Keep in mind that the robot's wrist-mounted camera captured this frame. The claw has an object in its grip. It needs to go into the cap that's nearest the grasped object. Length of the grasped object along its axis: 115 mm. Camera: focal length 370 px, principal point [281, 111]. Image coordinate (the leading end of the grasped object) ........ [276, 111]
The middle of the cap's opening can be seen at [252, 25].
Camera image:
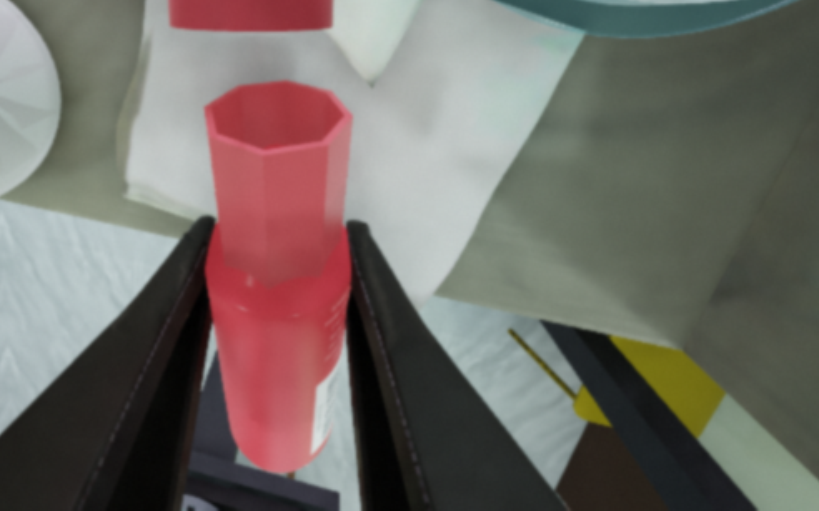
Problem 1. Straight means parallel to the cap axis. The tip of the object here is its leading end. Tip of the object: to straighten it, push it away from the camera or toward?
Away

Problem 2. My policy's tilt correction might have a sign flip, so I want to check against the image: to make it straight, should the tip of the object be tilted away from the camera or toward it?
The tip should be tilted away from the camera.

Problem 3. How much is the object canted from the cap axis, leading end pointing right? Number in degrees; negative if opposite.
-2

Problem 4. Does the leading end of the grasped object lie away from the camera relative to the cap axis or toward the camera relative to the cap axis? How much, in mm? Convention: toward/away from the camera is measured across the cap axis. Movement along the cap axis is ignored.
Unclear from this view: somewhere between 27.0 mm toward and 5.0 mm toward. I'd look again from closer, or from another side.

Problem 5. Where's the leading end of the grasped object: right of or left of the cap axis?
right

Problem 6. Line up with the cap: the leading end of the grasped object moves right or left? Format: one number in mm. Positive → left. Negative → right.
4.7

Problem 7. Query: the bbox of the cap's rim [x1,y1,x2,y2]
[174, 21, 326, 31]

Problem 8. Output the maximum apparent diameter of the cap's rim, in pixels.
152

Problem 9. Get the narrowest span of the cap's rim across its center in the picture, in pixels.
9

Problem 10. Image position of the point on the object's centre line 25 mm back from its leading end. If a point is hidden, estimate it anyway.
[278, 209]

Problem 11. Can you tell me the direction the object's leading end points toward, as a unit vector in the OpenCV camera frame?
[-0.01, -0.87, -0.49]

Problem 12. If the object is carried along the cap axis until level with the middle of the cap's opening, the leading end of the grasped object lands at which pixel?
[276, 30]
